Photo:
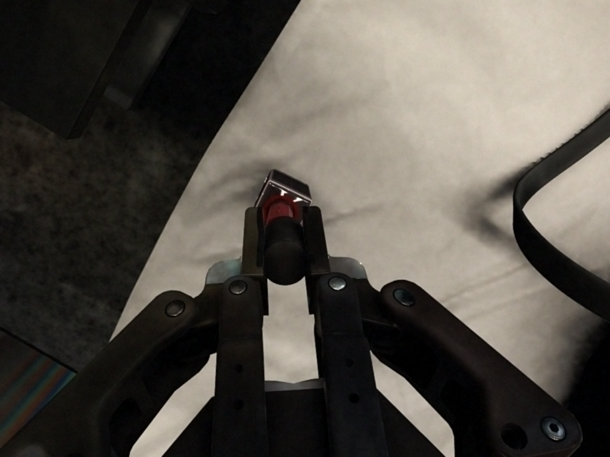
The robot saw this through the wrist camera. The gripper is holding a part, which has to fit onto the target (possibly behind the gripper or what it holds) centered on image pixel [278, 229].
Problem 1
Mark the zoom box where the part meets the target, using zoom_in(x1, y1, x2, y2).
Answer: zoom_in(230, 190, 340, 300)
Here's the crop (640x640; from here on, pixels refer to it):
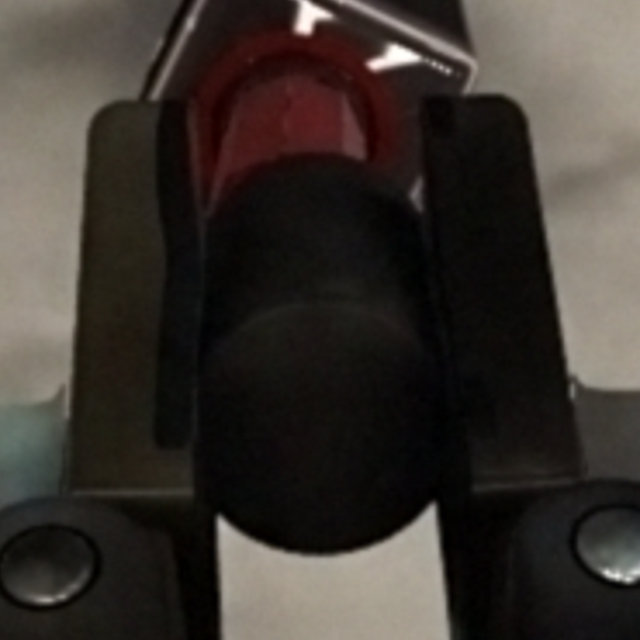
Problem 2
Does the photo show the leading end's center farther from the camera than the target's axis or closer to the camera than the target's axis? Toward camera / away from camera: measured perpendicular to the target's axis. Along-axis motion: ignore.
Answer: Closer
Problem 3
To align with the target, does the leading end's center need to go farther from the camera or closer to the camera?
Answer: Farther
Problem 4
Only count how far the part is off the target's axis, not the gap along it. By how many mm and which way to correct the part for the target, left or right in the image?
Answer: 2.5 mm left
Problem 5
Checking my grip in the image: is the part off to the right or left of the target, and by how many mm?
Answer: Right, 2.5 mm
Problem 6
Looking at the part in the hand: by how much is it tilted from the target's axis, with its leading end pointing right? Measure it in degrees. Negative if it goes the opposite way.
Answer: 0
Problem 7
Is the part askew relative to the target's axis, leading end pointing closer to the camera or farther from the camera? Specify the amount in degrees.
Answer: Farther, 1°
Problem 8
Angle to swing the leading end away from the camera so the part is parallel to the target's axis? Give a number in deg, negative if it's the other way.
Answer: -1
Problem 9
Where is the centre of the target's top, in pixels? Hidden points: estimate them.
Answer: [284, 230]
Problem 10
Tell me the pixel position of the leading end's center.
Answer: [317, 261]
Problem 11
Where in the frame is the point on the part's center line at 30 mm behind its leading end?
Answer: [320, 401]
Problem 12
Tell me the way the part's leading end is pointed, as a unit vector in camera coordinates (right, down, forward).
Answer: [-0.05, -0.27, 0.96]
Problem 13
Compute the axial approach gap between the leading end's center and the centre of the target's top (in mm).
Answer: 14.8 mm
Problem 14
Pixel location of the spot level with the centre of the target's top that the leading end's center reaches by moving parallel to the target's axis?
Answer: [317, 205]
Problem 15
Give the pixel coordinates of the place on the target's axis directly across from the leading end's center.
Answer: [281, 287]
